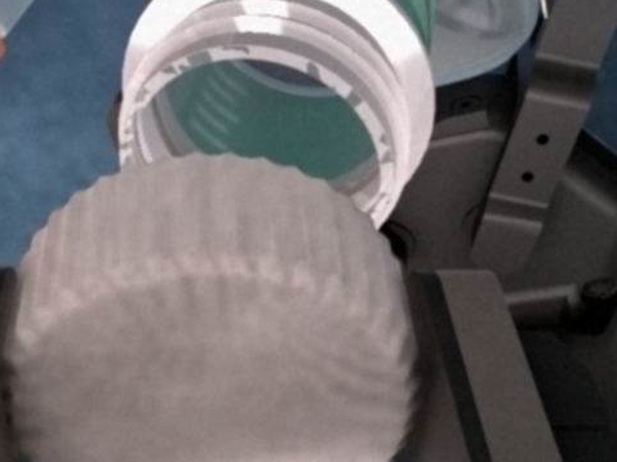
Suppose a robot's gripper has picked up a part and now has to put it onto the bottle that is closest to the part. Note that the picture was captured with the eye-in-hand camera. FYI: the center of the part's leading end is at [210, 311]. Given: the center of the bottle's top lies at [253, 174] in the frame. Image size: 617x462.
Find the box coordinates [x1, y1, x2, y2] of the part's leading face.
[16, 148, 403, 435]
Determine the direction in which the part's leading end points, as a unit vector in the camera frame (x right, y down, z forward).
[-0.01, -0.68, 0.73]
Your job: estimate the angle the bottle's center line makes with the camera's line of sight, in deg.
36 degrees
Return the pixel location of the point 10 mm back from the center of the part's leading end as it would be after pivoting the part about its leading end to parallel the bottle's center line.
[187, 386]
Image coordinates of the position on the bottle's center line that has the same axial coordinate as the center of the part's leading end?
[218, 293]
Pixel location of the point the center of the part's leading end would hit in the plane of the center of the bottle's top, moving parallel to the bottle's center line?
[245, 192]
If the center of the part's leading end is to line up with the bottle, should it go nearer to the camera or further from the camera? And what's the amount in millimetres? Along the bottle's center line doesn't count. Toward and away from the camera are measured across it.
nearer, 2.6 mm
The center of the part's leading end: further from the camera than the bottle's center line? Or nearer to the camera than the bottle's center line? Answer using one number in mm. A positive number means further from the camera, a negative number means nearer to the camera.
2.6
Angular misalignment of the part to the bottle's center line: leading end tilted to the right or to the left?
left
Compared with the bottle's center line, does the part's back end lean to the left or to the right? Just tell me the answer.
right
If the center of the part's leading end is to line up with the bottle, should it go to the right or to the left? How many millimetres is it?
right, 0.2 mm
